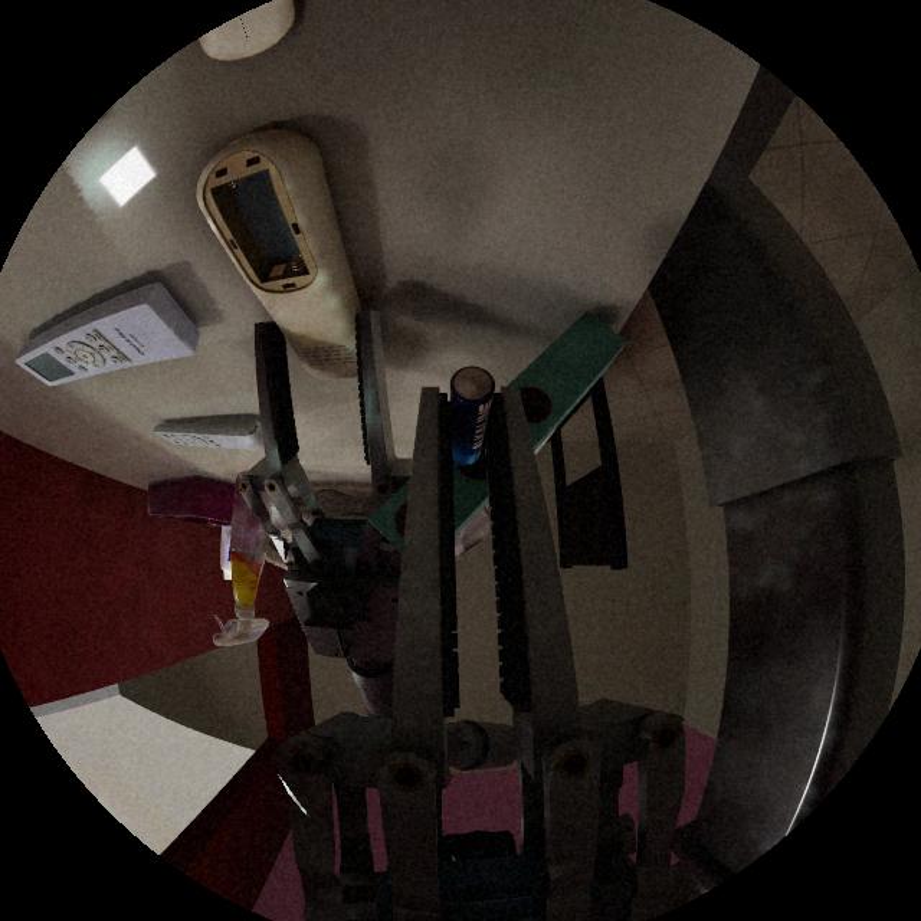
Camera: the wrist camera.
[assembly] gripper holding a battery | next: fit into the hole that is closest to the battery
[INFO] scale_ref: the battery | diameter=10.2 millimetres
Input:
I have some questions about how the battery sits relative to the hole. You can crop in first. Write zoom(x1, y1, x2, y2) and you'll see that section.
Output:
zoom(410, 390, 560, 540)
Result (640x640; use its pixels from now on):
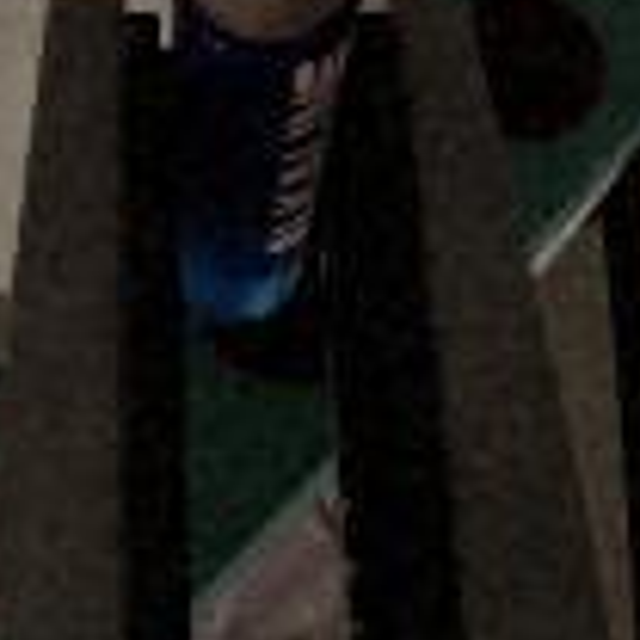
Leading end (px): (236, 262)
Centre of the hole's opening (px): (293, 294)
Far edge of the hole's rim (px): (309, 213)
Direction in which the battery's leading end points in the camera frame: [-0.03, 0.33, 0.94]
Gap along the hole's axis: 15.8 mm
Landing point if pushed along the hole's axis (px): (229, 316)
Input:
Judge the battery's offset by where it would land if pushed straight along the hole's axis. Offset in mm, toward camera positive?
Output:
3.2 mm
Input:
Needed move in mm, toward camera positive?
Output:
-3.2 mm
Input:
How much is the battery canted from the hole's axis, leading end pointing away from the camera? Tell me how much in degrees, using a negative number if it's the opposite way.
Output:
-3
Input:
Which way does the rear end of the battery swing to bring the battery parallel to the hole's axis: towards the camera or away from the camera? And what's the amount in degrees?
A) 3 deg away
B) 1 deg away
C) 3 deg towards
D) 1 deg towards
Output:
C
